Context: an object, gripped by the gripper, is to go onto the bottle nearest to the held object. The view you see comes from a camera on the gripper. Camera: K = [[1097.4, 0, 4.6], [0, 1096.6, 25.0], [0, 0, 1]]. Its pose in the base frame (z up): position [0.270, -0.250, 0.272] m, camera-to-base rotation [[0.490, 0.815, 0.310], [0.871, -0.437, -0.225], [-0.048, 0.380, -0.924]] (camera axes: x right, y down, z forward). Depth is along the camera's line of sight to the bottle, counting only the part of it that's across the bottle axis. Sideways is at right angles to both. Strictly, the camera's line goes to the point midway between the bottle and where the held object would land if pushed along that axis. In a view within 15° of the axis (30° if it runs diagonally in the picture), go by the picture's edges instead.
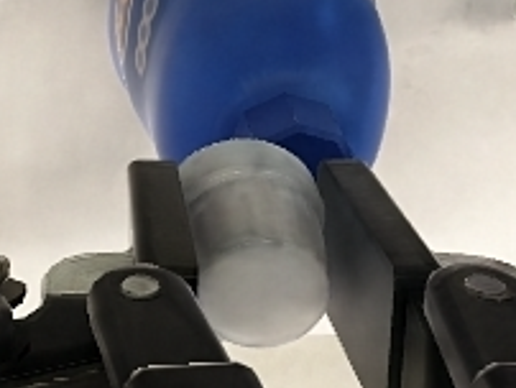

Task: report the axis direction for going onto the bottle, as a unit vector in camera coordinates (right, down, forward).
[0.05, -0.38, 0.92]

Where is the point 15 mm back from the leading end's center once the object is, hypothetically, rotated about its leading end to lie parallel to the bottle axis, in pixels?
(254, 260)

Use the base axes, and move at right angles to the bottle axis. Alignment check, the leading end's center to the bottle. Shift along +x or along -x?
+x

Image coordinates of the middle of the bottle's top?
(299, 177)

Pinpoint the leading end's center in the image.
(238, 205)

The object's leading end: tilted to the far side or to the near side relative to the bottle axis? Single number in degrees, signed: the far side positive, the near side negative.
0

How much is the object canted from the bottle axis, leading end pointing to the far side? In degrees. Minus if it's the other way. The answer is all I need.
0

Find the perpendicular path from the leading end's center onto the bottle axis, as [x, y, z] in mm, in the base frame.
[2.8, 10.1, 0.0]

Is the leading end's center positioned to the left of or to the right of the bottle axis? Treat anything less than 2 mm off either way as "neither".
Left

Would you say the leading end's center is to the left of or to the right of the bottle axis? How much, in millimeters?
Left, 10 mm

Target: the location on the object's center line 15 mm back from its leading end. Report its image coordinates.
(254, 261)

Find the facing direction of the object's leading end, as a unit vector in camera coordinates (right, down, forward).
[0.05, -0.38, 0.92]

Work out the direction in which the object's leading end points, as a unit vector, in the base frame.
[0.00, 0.00, -1.00]

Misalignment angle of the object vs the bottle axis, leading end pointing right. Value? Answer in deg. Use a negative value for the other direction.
0

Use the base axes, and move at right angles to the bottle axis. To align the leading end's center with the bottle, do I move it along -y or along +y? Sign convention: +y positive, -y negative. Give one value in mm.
10

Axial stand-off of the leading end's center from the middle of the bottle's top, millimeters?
5 mm

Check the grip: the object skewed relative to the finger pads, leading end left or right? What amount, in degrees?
Right, 1°

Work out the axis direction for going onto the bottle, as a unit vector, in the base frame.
[0.00, 0.00, -1.00]

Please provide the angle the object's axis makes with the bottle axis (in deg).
0°
